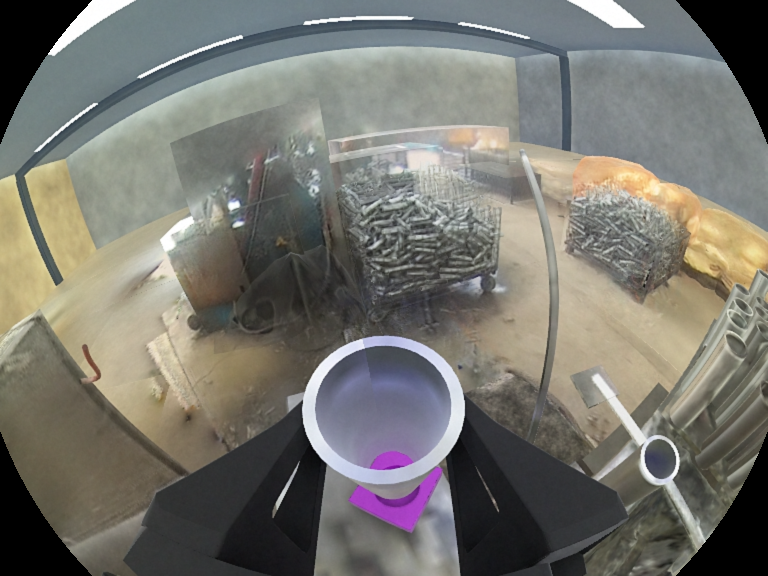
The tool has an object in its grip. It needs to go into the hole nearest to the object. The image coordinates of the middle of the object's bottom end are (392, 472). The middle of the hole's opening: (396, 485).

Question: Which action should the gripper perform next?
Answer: Tilt the object's upper end 13° farther from the camera, pivoting on its bottom. Shift the object 0.8 mm left and 5.7 mm farther from the camera. Then guide it straight in.

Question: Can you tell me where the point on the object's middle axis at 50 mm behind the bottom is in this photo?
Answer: (391, 464)

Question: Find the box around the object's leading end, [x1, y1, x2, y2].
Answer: [364, 447, 420, 499]

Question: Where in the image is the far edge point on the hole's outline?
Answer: (389, 466)

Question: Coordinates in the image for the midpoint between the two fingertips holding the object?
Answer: (386, 395)

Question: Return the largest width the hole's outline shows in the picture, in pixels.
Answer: 47 px

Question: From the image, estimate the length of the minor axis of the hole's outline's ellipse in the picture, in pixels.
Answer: 42 px

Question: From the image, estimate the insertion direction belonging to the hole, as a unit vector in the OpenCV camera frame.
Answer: [0.13, 0.82, 0.55]

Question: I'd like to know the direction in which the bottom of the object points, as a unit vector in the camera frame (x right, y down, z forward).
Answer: [0.04, 0.70, 0.72]

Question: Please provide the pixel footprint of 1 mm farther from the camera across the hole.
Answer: 0.9

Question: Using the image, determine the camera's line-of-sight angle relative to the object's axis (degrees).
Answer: 7°

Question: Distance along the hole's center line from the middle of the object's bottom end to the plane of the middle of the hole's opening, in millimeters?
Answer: Can't tell exactly at this size: roughly 47 to 77 mm. A closer look would settle it.

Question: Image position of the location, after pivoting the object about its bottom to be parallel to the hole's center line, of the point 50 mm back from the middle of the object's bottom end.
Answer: (384, 449)

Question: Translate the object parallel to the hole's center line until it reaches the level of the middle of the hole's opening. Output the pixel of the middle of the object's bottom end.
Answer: (398, 490)

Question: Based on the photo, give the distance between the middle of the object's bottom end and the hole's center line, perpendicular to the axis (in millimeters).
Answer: 5.8 mm
